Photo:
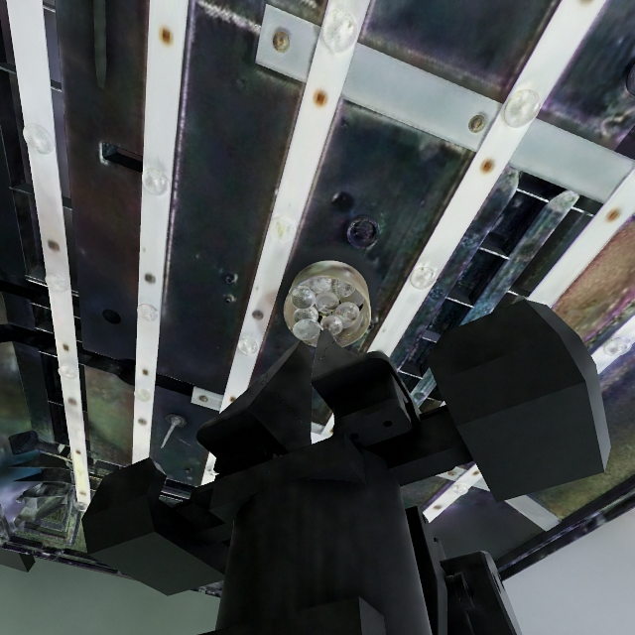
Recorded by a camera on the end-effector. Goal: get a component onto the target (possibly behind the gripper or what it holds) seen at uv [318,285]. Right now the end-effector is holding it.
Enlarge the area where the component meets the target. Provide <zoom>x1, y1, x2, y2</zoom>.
<zoom>260, 250, 360, 350</zoom>
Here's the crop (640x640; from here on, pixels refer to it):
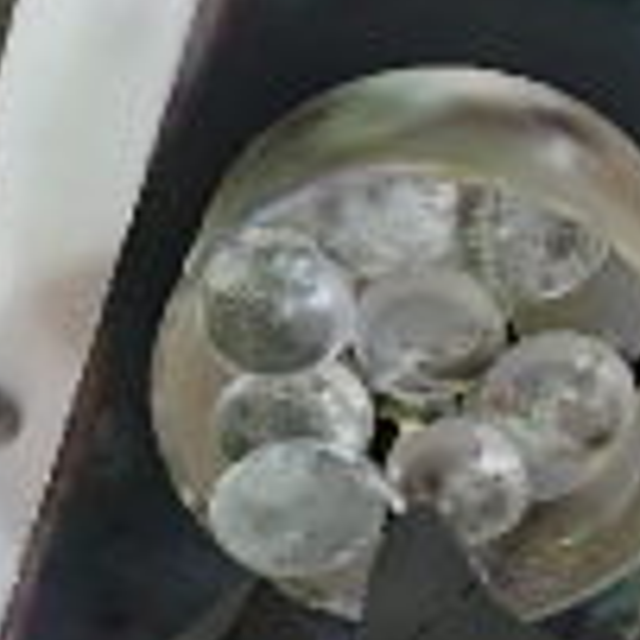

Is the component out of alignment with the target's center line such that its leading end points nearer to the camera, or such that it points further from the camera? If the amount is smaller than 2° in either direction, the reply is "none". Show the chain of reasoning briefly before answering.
Leading end at (298, 500)
10 mm back along its center line: (310, 587)
If it were straight, that would be at (283, 570)
The difference has a component of 14.2 px further from the camera
At about 9.19 px/mm, that's 14.2 / 9.19 = 1.5 mm
Its back end leans asin(1.5 / 10) = 9° that way, so its leading end points nearer to the camera
Answer: Nearer

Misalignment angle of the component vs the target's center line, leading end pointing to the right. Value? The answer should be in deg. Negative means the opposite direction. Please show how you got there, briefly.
Leading end at (298, 500)
10 mm back along its center line: (310, 587)
If it were straight, that would be at (283, 570)
The difference has a component of 30.0 px to the right
At about 11.86 px/mm, that's 30.0 / 11.86 = 2.5 mm
Its back end leans asin(2.5 / 10) = 14° that way, so its leading end points to the left
Answer: -14

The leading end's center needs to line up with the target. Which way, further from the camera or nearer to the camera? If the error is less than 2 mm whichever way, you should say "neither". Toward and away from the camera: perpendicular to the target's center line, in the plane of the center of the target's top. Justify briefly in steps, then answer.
Leading end at (298, 500), target at (375, 225)
Gap along the axis ≈ 33.3 mm
Pushed straight on, it lands at (339, 300)
Its miss has a component of 80.5 px further from the camera
Scale that way ≈ 8.72 px/mm
Offset = 80.5 / 8.72 = 9.2 mm
Answer: Nearer

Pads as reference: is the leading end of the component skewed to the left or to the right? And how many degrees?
Hard to tell from this view: somewhere between 9° left and 22° right. A closer look or another angle would help.
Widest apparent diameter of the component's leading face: 180 px
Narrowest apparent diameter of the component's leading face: 119 px
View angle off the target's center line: 30°
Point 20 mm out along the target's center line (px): (354, 336)
